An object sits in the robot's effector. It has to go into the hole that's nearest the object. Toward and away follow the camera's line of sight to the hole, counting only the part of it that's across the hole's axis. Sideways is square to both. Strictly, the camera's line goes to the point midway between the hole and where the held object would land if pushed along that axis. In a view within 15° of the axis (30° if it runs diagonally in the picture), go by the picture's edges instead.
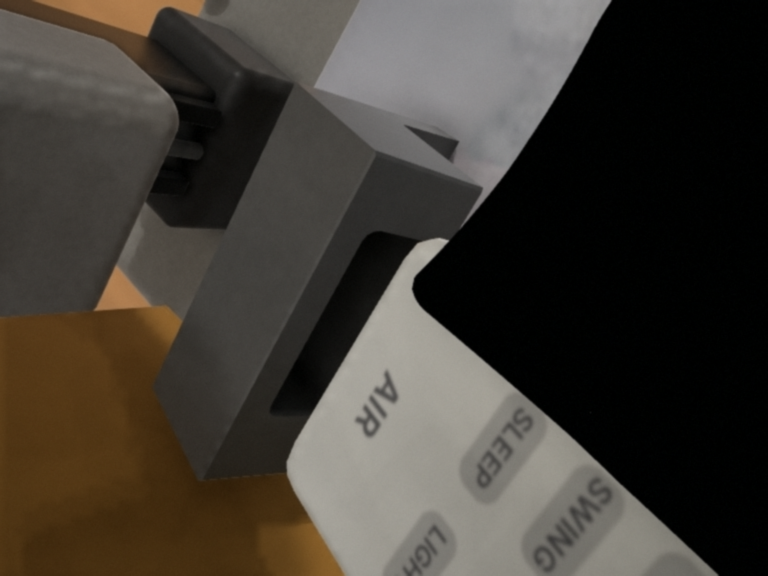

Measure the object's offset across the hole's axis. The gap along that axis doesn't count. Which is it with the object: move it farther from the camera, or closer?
Move it farther from the camera, 27.5 mm.
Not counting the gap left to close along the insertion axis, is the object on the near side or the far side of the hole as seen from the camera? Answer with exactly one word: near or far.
near
